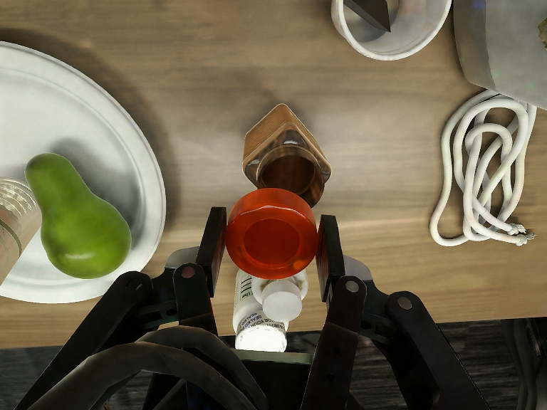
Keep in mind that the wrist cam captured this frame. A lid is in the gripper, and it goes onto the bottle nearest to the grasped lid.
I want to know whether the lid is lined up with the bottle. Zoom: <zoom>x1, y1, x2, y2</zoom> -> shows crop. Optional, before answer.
<zoom>160, 110, 370, 320</zoom>
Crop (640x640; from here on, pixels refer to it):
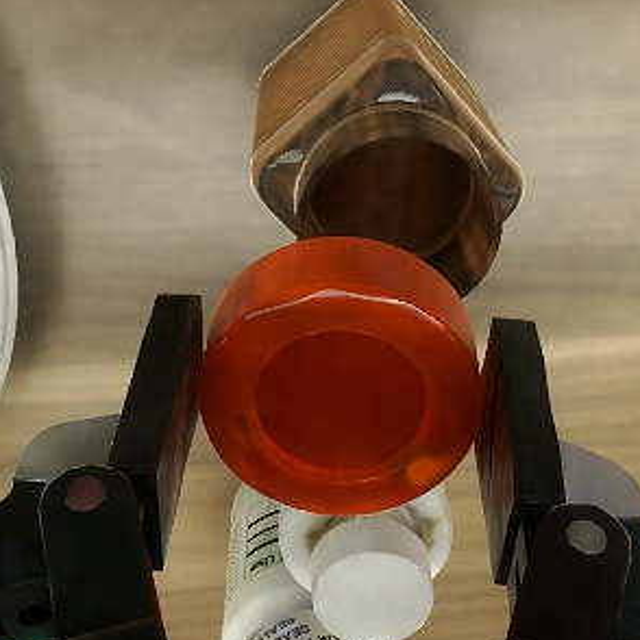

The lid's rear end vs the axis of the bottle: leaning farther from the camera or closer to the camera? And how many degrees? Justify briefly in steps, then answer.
Leading end at [341, 355]
10 mm back along its center line: [341, 390]
If it were straight, that would be at [344, 386]
The difference has a component of 2.9 px farther from the camera
At about 5.5 px/mm, that's 2.9 / 5.5 = 0.5 mm
Its rear end leans asin(0.5 / 10) = 3° that way, so its leading end points closer to the camera
Answer: Farther, 3°

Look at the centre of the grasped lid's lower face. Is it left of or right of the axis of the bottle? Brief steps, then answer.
Leading end at [341, 355], bottle at [399, 228]
Gap along the axis ≈ 23.0 mm
Pushed straight on, it lands at [336, 295]
Its miss has a component of 72.2 px left
Scale that way ≈ 5.51 px/mm
Offset = 72.2 / 5.51 = 13.1 mm
Answer: Left

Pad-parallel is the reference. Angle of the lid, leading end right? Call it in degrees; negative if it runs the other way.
0

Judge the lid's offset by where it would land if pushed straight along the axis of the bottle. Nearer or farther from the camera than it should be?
farther

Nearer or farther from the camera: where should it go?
nearer
